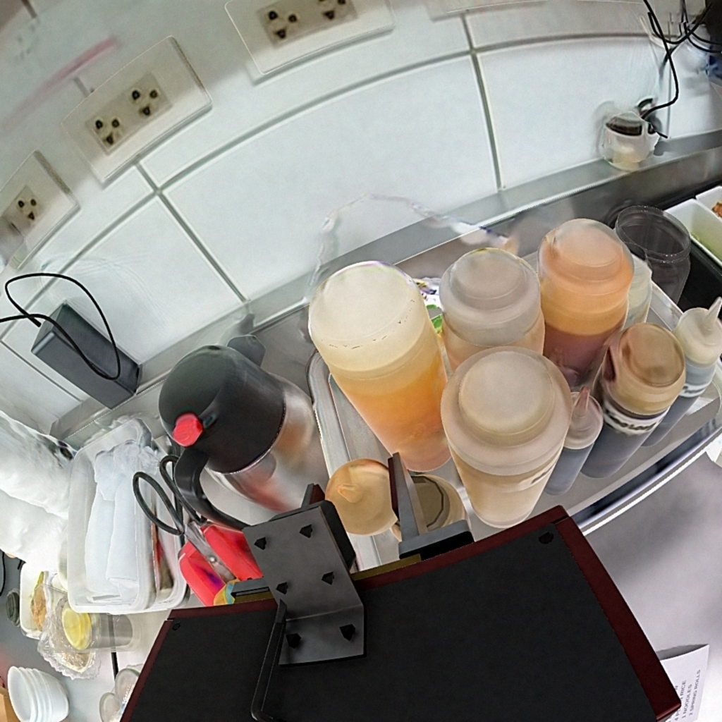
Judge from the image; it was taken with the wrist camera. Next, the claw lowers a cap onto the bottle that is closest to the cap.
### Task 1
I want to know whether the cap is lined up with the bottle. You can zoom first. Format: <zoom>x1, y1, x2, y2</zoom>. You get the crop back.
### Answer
<zoom>290, 360, 500, 570</zoom>
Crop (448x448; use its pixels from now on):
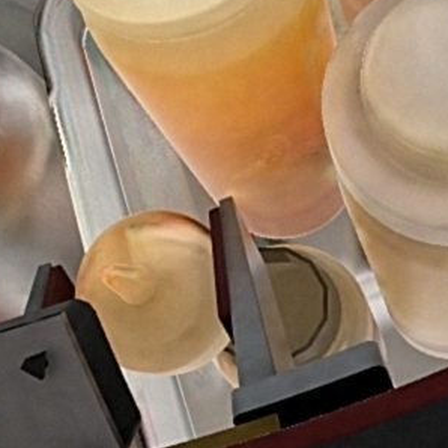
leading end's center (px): [167, 296]
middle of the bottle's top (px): [266, 304]
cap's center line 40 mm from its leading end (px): [108, 273]
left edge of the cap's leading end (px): [94, 302]
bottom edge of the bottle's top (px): [269, 365]
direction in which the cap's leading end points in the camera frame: [0.34, 0.46, 0.82]
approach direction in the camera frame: [0.34, 0.55, 0.77]
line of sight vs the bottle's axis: 17°
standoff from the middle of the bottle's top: 28.2 mm
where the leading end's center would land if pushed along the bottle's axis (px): [198, 317]
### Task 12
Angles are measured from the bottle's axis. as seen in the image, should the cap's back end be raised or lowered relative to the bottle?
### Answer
it should be raised.
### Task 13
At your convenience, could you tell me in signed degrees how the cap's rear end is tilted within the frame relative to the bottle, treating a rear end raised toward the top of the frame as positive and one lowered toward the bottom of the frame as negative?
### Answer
-6°
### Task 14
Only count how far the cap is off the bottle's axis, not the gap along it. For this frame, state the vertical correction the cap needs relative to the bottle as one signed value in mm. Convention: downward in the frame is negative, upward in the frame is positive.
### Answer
+1.7 mm
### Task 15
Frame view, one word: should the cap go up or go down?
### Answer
up
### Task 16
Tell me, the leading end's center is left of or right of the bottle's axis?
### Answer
left
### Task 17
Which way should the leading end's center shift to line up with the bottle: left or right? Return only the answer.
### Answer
right
